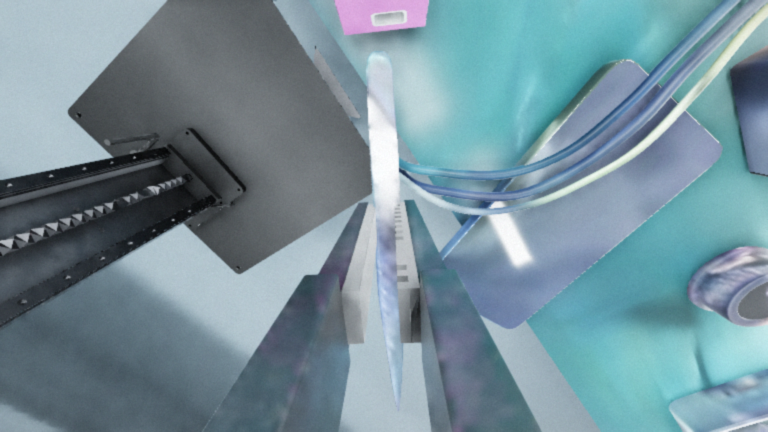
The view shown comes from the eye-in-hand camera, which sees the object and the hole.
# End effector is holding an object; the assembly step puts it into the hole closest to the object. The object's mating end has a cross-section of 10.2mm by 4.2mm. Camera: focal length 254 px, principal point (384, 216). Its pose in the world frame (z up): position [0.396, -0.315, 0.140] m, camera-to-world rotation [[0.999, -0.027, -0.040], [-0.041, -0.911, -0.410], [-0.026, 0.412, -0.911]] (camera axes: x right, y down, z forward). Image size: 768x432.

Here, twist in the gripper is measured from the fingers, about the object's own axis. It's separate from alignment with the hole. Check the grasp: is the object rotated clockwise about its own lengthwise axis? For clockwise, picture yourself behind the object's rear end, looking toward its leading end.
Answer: yes

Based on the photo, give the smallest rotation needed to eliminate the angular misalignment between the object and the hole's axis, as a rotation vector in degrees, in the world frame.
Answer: [1, 0, 1]

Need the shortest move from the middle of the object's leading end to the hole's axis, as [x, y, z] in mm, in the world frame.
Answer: [5.0, -1.0, -2.9]

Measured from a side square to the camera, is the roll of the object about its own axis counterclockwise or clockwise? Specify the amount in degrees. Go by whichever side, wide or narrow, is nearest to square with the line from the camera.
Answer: clockwise, 8 deg

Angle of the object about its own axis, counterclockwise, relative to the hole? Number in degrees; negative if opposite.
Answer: -10

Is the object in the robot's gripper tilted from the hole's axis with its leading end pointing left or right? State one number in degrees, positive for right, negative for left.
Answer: 1

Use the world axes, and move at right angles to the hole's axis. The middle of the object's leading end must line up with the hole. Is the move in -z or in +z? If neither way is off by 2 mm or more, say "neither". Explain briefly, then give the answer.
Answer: Move right ≈ 5.0 mm, along [1.00, 0.04, -0.01]
Move away from the camera ≈ 3.1 mm, along [0.01, -0.40, -0.92]
z: 5.0 × -0.01 + 3.1 × -0.92 = -2.9 mm
Answer: -z

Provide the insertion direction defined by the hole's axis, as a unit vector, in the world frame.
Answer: [-0.04, 0.91, -0.40]

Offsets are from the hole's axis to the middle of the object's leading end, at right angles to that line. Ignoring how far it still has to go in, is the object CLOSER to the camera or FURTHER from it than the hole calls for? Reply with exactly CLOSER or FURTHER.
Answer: CLOSER

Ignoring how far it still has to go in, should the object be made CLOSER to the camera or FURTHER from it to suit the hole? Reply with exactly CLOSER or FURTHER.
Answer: FURTHER

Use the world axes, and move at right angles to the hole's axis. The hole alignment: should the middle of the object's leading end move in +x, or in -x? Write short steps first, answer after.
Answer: Move right ≈ 5.0 mm, along [1.00, 0.04, -0.01]
Move away from the camera ≈ 3.1 mm, along [0.01, -0.40, -0.92]
x: 5.0 × 1.0 + 3.1 × 0.01 = 5.0 mm
Answer: +x
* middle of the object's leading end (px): (378, 53)
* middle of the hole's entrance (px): (389, 18)
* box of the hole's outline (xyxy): [373, 11, 404, 25]
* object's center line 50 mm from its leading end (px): (386, 188)

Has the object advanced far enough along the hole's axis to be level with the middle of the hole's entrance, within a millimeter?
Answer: no
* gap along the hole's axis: 14.7 mm
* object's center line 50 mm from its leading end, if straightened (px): (387, 188)
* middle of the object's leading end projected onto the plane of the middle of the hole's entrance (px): (375, 13)
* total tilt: 1 deg
